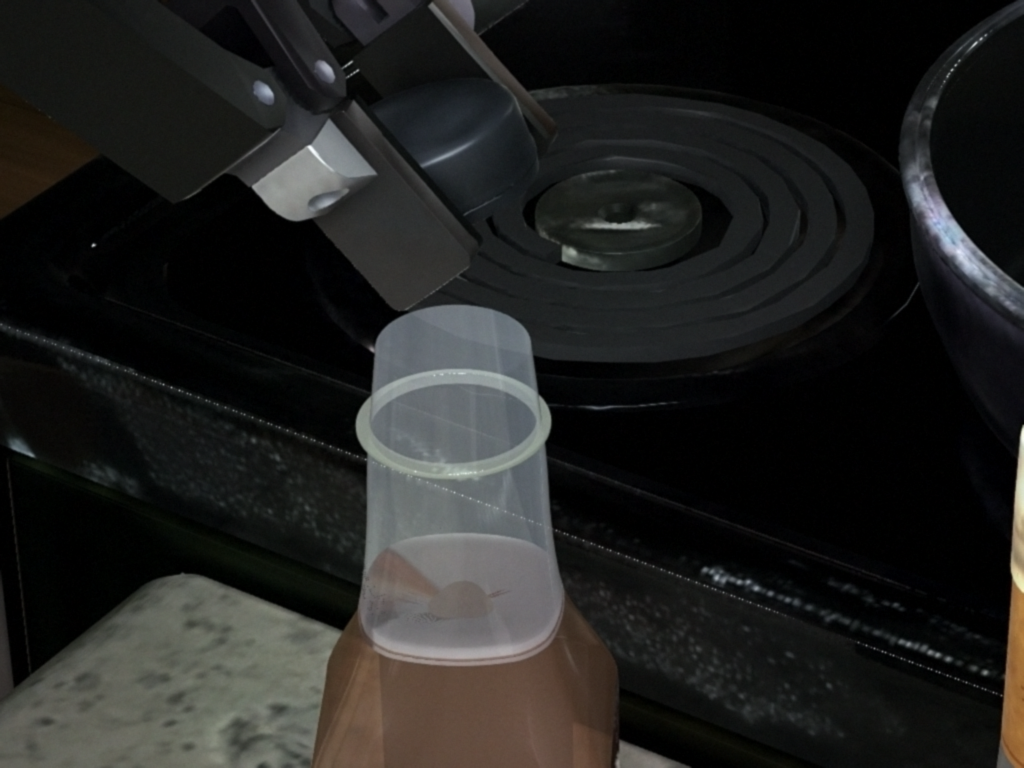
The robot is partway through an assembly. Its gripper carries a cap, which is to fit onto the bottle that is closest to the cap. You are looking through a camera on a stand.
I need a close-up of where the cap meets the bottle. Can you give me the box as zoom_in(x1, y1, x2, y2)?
zoom_in(270, 100, 660, 490)
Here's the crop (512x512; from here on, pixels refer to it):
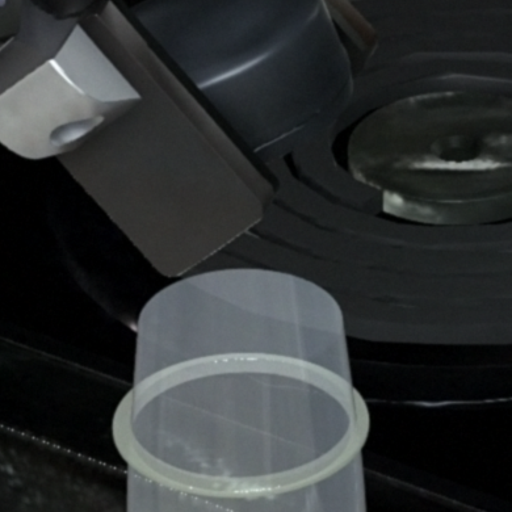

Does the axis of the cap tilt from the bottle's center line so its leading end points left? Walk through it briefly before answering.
Leading end at (224, 125)
10 mm back along its center line: (203, 64)
If it were straight, that would be at (222, 65)
The difference has a component of 19.1 px left
At about 6.93 px/mm, that's 19.1 / 6.93 = 2.8 mm
Its top leans asin(2.8 / 10) = 16° that way, so its leading end points right
=> No

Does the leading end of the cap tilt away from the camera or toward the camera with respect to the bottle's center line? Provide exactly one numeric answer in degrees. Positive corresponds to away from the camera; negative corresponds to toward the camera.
-7

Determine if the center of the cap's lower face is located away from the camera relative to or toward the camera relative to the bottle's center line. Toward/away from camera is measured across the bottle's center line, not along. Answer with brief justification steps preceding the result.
Leading end at (224, 125), bottle at (240, 319)
Gap along the axis ≈ 35.0 mm
Pushed straight on, it lands at (231, 328)
Its miss has a component of 9.4 px toward the camera
Scale that way ≈ 3.56 px/mm
Offset = 9.4 / 3.56 = 2.6 mm
=> Toward
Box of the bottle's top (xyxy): [137, 265, 343, 374]
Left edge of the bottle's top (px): (136, 322)
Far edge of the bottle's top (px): (238, 265)
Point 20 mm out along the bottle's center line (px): (236, 204)
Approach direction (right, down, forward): [0.02, 0.84, 0.54]
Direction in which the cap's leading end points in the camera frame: [0.30, 0.85, 0.43]
